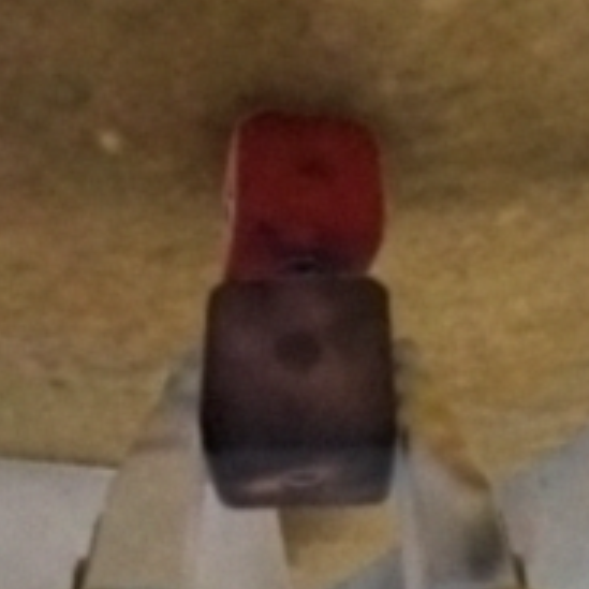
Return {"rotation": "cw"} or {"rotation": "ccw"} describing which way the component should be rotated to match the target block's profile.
{"rotation": "cw"}
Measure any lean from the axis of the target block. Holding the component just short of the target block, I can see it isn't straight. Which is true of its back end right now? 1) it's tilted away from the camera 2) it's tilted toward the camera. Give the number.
2
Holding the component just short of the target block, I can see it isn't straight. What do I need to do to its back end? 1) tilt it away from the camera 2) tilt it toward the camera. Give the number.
1
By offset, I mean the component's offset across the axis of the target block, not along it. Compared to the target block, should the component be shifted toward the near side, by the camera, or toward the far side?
Toward the far side, 5.4 mm.
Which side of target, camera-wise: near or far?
Near.
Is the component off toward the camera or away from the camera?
toward the camera
